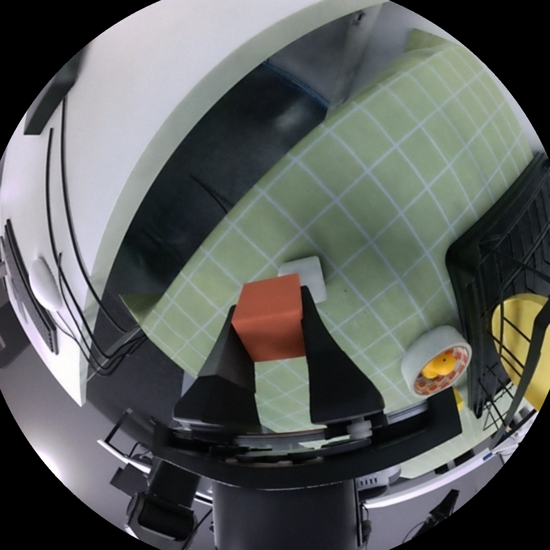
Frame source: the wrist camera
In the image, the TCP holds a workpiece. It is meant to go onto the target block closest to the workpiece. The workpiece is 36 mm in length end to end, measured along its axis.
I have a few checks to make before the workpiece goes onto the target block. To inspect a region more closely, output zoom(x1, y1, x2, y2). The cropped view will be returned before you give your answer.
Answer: zoom(210, 200, 360, 350)
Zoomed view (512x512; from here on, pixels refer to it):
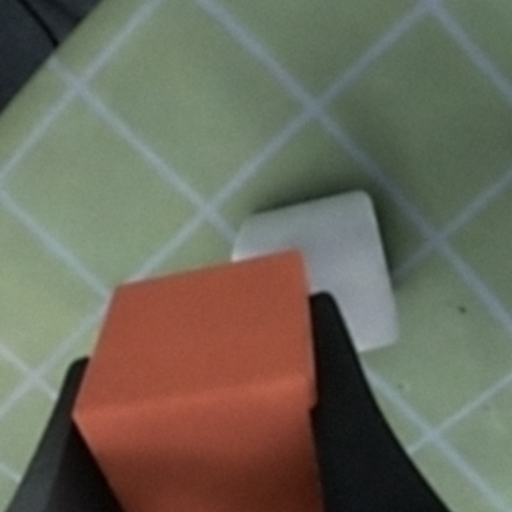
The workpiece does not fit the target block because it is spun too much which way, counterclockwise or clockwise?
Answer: clockwise
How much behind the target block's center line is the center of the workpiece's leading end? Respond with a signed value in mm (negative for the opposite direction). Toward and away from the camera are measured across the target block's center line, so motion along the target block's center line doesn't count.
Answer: -1.3
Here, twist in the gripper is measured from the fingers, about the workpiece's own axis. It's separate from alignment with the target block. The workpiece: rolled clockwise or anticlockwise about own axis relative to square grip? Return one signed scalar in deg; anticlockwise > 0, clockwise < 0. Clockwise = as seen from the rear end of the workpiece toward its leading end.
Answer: -6
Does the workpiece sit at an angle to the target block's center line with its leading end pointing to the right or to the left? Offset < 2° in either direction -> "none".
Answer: Left
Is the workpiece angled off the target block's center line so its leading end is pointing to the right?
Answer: No
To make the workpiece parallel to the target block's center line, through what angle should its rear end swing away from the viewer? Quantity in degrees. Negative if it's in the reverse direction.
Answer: -9
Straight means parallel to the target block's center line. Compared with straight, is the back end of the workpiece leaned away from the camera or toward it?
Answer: Away from the camera
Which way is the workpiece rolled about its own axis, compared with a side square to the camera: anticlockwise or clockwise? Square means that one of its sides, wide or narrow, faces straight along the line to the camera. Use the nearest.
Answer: Anticlockwise
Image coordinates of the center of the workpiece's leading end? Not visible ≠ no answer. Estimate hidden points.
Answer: [229, 341]
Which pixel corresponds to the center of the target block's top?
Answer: [317, 300]
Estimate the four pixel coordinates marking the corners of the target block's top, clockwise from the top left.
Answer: [230, 253], [372, 221], [398, 345], [265, 371]
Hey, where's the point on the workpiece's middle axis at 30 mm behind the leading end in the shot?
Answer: [221, 454]
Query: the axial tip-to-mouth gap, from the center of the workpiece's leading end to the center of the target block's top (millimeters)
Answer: 28.4 mm
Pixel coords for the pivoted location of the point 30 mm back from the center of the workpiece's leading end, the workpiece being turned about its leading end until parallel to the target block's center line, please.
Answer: [205, 428]
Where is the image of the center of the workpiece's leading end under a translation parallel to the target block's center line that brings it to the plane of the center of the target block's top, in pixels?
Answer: [245, 284]
